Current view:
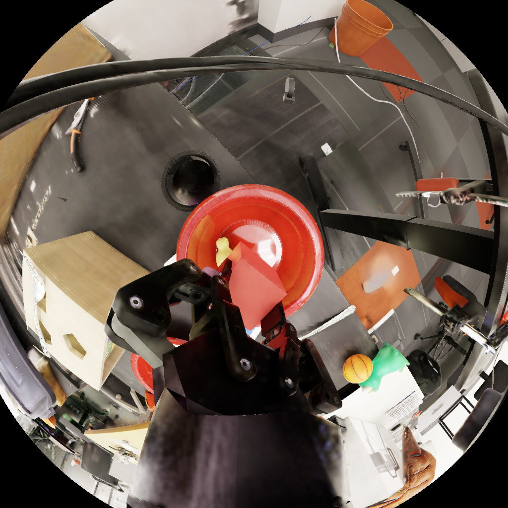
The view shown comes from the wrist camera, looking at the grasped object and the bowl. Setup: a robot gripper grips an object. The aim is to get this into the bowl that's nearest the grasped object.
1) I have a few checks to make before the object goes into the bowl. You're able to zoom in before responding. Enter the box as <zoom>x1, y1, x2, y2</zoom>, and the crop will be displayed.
<zoom>90, 170, 360, 440</zoom>
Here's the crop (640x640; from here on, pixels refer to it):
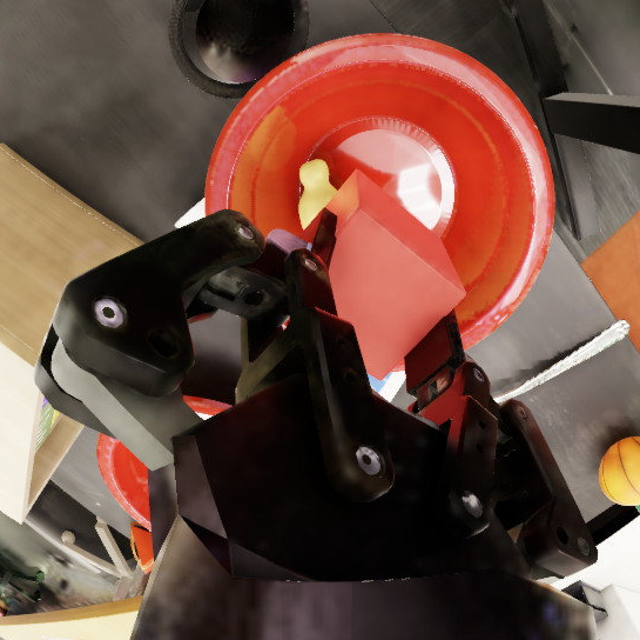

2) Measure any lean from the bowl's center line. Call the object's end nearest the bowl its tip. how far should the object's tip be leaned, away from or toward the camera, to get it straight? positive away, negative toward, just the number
+4°

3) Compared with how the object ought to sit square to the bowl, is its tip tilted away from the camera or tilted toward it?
Toward it
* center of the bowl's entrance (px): (381, 224)
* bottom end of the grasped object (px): (365, 245)
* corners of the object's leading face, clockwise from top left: (357, 167), (445, 242), (372, 313), (285, 248)
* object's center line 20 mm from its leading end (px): (366, 267)
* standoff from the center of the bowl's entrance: 26.3 mm
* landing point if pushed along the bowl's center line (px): (364, 227)
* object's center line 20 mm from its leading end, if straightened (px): (366, 263)
